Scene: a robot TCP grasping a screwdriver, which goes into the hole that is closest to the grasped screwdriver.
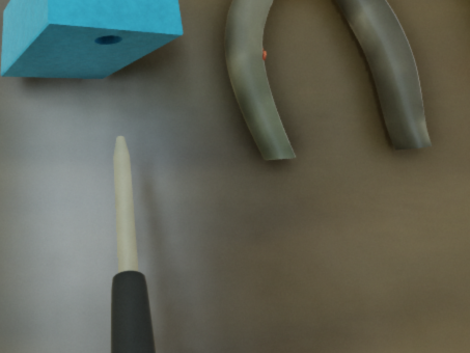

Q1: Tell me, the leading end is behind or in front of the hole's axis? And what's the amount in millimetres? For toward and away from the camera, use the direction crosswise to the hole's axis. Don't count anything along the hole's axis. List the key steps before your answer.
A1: Leading end at (120, 137), hole at (108, 40)
Gap along the axis ≈ 29.4 mm
Pushed straight in, it lands at (113, 43)
Its miss has a component of 3.5 px away from the viewer
Scale that way ≈ 0.91 px/mm
Offset = 3.5 / 0.91 = 3.8 mm
Answer: 3.8 mm behind
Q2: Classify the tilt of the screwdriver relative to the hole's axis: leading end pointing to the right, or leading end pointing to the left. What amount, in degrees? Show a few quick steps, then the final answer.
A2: Leading end at (120, 137)
30 mm back along its center line: (127, 253)
If it were straight, that would be at (129, 257)
The difference has a component of 1.8 px to the left
At about 3.93 px/mm, that's 1.8 / 3.93 = 0.5 mm
Its back end leans asin(0.5 / 30) = 1° that way, so its leading end points to the right
Answer: 1° right
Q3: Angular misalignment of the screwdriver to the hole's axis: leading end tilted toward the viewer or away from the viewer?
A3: away
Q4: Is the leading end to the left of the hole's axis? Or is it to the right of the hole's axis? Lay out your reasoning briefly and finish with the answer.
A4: Leading end at (120, 137), hole at (108, 40)
Gap along the axis ≈ 29.4 mm
Pushed straight in, it lands at (113, 43)
Its miss has a component of 5.0 px to the right
Scale that way ≈ 3.06 px/mm
Offset = 5.0 / 3.06 = 1.6 mm
Answer: right
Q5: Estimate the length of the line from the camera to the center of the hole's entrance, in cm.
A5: 12.9 cm
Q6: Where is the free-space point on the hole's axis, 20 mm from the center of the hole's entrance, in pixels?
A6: (112, 104)
